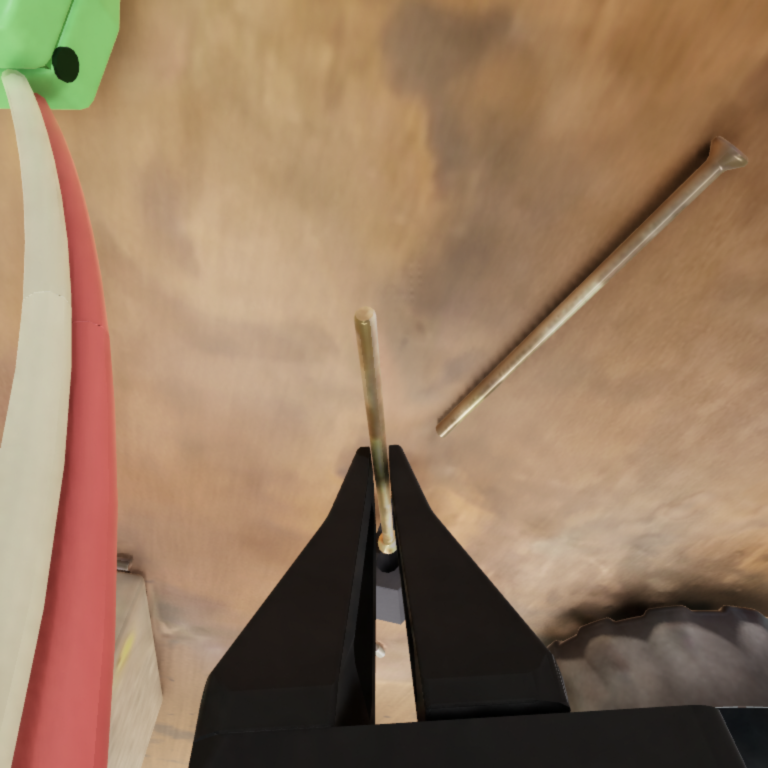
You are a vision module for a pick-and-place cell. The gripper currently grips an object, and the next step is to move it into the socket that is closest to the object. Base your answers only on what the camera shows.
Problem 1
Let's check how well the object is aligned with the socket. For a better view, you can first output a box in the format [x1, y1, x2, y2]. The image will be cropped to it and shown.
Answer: [330, 460, 460, 590]
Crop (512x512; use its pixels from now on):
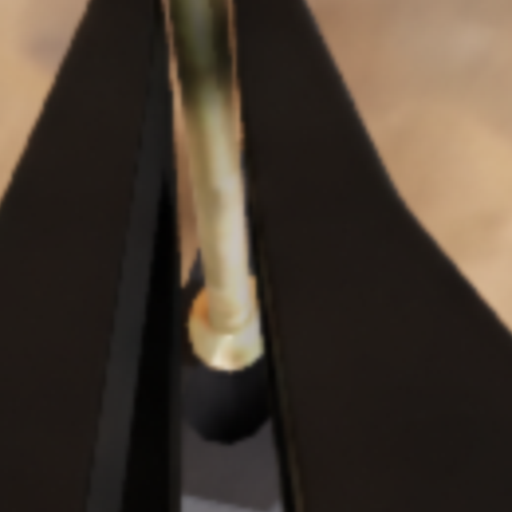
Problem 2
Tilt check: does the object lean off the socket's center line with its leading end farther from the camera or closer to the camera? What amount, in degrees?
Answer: 13 degrees farther
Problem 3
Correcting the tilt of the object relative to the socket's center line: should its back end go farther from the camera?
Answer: yes
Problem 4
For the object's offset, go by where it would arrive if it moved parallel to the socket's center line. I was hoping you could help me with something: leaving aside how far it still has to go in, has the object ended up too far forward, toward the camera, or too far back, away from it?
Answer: back
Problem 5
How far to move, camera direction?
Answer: 3.5 mm toward the camera.
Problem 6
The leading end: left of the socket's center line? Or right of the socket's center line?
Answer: right
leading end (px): (232,325)
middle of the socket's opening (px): (229,395)
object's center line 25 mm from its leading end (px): (222,229)
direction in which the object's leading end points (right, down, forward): [0.04, 0.58, 0.81]
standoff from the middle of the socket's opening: 6.4 mm
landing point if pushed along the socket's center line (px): (235,361)
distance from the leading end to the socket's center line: 3.7 mm
